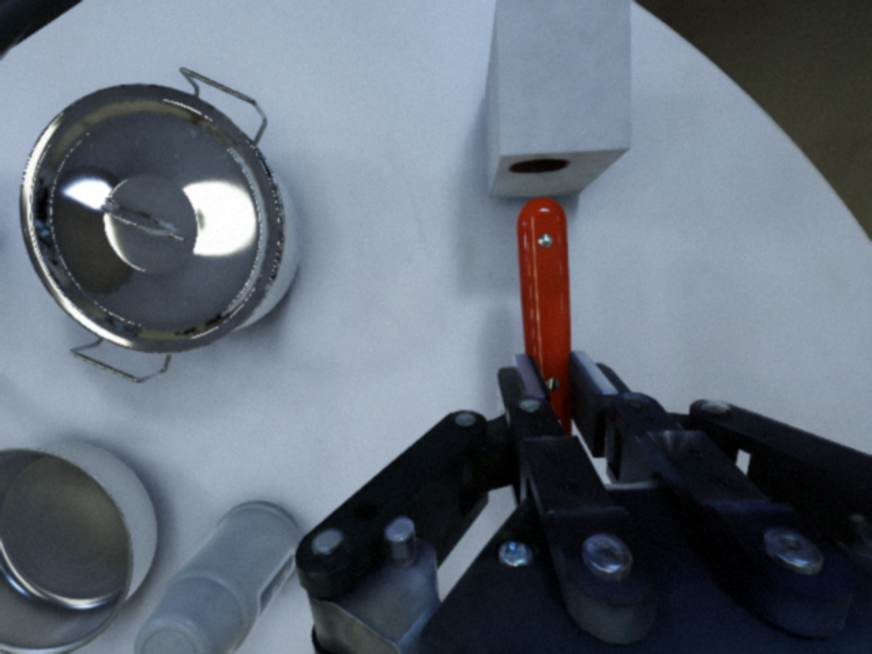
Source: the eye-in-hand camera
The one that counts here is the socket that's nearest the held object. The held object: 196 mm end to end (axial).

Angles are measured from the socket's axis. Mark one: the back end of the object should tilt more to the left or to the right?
left
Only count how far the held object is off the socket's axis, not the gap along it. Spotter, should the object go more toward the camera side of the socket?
No
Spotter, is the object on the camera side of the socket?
Yes
